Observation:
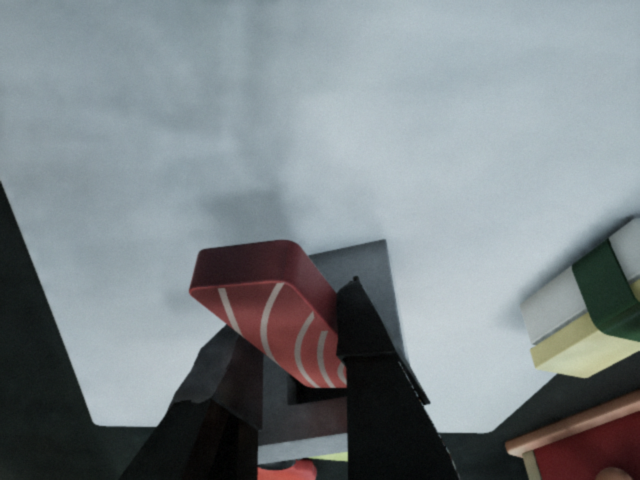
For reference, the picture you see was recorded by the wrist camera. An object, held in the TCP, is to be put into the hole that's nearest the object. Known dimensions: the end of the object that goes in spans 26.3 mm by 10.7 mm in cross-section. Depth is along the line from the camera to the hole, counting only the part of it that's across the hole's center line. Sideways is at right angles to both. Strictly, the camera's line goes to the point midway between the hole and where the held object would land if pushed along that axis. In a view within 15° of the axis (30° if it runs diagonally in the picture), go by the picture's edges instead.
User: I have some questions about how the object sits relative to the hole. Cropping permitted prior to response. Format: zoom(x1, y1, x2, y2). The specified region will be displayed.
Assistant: zoom(210, 180, 490, 460)
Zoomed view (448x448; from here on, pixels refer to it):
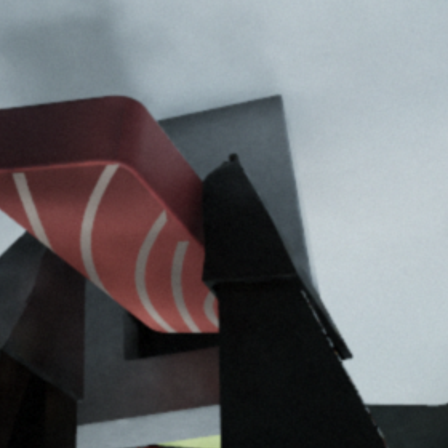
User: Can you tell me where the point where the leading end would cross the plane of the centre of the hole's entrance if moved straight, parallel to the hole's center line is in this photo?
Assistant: (222, 317)
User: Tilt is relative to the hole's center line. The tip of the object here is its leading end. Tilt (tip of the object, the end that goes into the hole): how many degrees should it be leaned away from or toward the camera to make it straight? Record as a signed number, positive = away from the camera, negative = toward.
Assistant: -3°
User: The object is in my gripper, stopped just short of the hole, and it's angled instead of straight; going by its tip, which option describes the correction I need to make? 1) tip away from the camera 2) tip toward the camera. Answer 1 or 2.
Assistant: 2
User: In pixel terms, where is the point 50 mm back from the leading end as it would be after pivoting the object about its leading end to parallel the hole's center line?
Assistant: (145, 176)
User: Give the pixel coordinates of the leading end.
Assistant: (217, 307)
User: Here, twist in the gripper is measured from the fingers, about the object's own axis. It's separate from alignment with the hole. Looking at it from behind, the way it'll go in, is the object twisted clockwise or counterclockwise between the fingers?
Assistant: clockwise
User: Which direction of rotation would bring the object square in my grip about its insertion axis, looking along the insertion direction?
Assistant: Counterclockwise
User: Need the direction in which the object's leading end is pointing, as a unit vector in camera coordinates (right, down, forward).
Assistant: [0.36, 0.51, 0.78]
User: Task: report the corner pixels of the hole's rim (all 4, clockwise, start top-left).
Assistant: (123, 306), (248, 284), (254, 340), (123, 361)
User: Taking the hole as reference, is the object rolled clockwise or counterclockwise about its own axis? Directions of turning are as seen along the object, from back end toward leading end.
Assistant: clockwise
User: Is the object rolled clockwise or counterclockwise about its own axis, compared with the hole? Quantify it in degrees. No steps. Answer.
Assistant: clockwise, 11 degrees
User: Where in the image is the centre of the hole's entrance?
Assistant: (186, 323)
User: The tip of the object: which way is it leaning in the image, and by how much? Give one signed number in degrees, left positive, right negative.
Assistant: -7°
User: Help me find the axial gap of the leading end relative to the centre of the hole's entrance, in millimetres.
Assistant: 4.6 mm
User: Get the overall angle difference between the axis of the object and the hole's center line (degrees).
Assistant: 8 degrees
